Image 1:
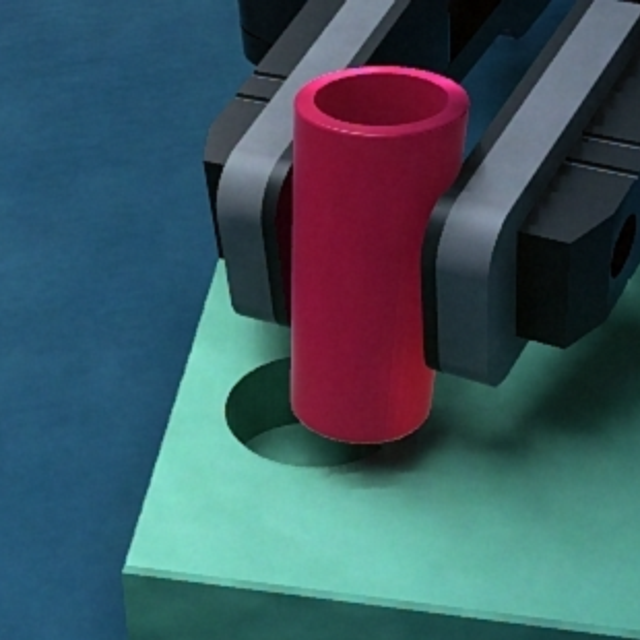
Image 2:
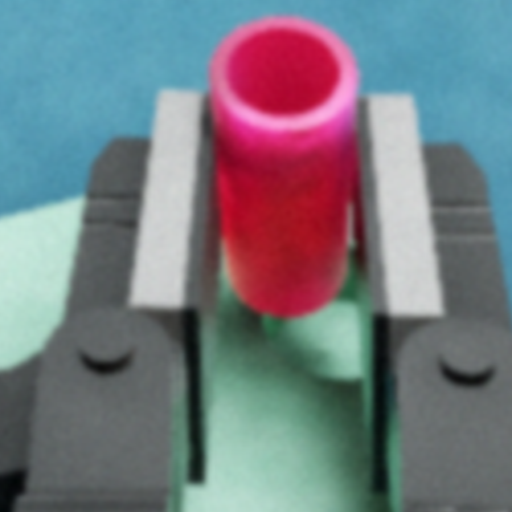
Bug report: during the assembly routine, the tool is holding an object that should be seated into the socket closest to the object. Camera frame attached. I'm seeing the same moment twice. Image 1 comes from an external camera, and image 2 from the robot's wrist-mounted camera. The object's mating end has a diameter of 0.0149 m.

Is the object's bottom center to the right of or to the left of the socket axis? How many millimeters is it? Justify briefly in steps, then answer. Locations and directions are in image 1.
Bottom at (359, 409), socket at (312, 409)
Gap along the axis ≈ 4.4 mm
Pushed straight in, it lands at (357, 439)
Its miss has a component of 46.2 px to the right
Scale that way ≈ 9.33 px/mm
Offset = 46.2 / 9.33 = 5.0 mm
Answer: 5.0 mm right

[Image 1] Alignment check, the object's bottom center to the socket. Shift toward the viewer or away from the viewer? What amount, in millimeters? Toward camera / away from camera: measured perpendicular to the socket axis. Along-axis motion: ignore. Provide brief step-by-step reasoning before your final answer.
Image 1: bottom at (359, 409), socket at (312, 409)
Image 2: bottom at (286, 267), socket at (342, 309)
Let g be the gap along the axis, d the offset away from image 1's camera, and s the offset to the right in image 1
s ≈ 5.0 mm
In image 1 it looks 0.1 mm out along the axis: 0.76 g + 0.65 d - 0.01 s = 0.1
In image 2 it looks 4.6 mm out along the axis: 0.63 g - 0.7 d - 0.33 s = 4.6
Solving: g = 4.4 mm, d = -4.9 mm
Answer: 4.9 mm away

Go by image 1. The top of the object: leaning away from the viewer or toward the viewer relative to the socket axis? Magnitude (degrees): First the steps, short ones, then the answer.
Bottom at (359, 409)
30 mm back along its center line: (377, 152)
If it were straight, that would be at (370, 169)
The difference has a component of 18.4 px away from the viewer
At about 5.61 px/mm, that's 18.4 / 5.61 = 3.3 mm
Its top leans asin(3.3 / 30) = 6° that way, so its bottom points toward the viewer
Answer: 6° away

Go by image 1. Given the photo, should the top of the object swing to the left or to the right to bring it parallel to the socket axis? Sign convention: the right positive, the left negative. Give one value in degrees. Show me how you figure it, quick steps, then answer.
Bottom at (359, 409)
30 mm back along its center line: (377, 152)
If it were straight, that would be at (370, 169)
The difference has a component of 6.9 px to the right
At about 10.84 px/mm, that's 6.9 / 10.84 = 0.6 mm
Its top leans asin(0.6 / 30) = 1° that way, so its bottom points to the left
Answer: -1
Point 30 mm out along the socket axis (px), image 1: (317, 180)
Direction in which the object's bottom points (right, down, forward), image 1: [0.10, 0.81, 0.57]
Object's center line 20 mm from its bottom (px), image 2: (284, 162)
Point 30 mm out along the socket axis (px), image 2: (336, 126)
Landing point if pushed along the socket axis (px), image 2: (287, 292)

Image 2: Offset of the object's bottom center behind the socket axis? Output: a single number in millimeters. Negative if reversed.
+2.5
